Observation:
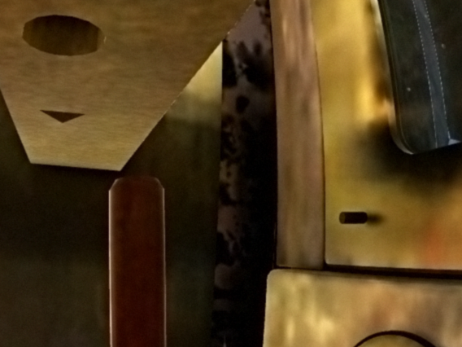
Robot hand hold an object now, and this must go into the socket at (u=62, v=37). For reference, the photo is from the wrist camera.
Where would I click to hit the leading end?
(136, 179)
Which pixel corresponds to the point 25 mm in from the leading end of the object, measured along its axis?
(138, 334)
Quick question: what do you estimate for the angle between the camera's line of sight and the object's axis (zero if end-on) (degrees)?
80°
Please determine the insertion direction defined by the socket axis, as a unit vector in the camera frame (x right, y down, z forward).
[0.05, -0.98, 0.17]
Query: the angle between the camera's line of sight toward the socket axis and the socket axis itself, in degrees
63°
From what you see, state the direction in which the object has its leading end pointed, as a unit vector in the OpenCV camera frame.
[-0.01, -0.98, 0.19]
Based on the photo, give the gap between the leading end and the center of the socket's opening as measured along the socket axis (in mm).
17 mm
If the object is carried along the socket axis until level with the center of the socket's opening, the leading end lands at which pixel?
(142, 80)
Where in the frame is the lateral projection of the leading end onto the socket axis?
(48, 156)
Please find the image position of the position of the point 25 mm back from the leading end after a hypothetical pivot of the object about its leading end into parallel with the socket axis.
(128, 333)
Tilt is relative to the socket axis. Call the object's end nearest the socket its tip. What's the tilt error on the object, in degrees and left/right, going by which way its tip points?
4° left
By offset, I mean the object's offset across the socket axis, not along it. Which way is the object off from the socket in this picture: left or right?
right
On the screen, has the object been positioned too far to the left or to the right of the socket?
It has been positioned too far to the right.
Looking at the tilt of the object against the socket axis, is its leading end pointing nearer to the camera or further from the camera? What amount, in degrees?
Further, 2°
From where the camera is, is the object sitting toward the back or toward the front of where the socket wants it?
back
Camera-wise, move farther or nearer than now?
Nearer
